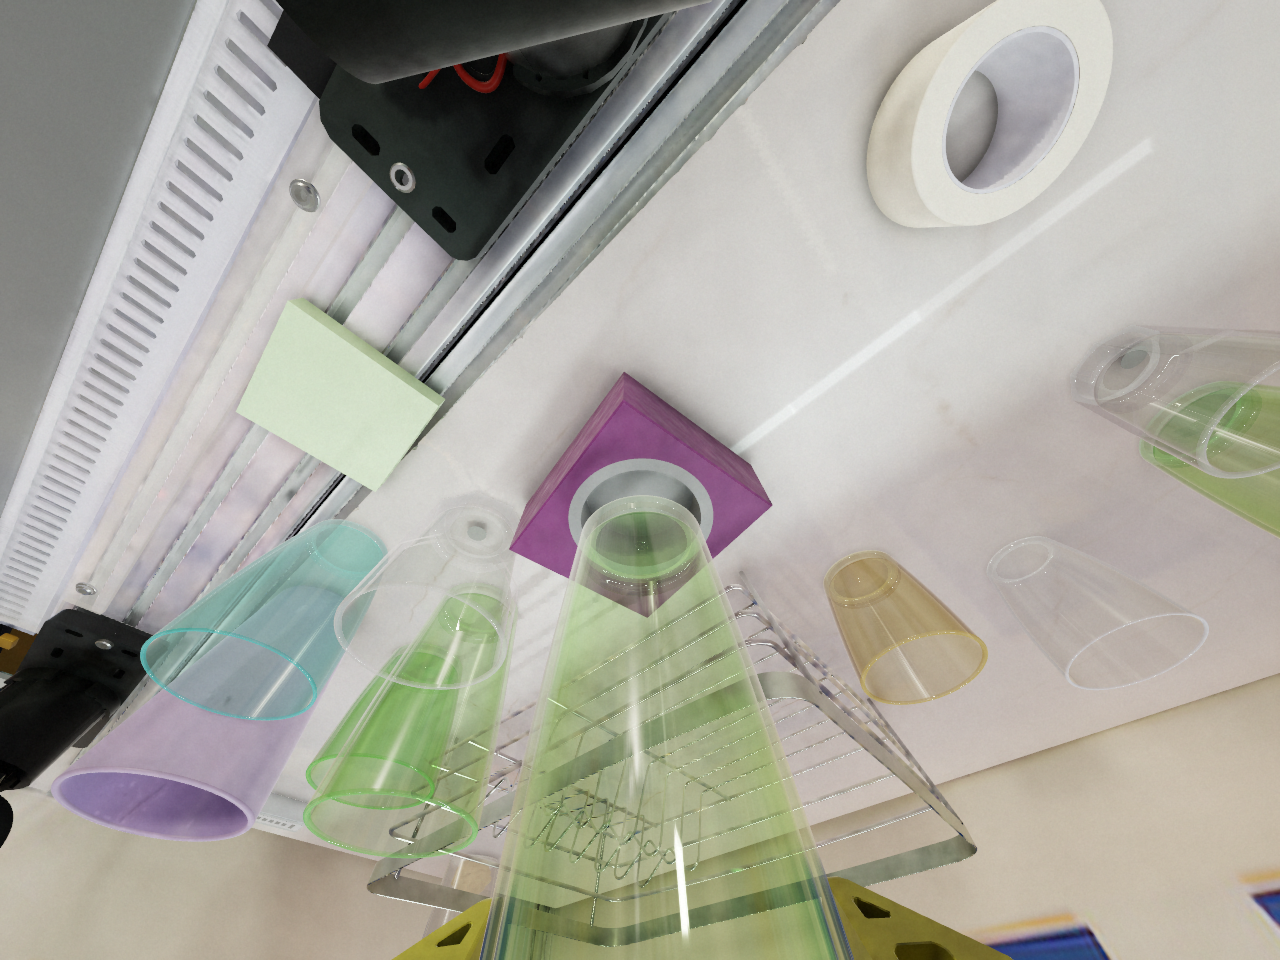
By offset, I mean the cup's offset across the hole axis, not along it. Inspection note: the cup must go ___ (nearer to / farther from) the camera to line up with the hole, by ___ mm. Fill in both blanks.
Farther from, 6.1 mm
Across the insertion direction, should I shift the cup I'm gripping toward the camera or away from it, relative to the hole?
I should shift it away from the camera.
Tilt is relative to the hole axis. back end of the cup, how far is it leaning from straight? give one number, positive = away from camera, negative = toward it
+5°
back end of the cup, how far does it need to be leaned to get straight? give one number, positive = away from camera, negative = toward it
-5°
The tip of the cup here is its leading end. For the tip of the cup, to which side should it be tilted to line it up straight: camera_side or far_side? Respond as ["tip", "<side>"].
["tip", "far_side"]
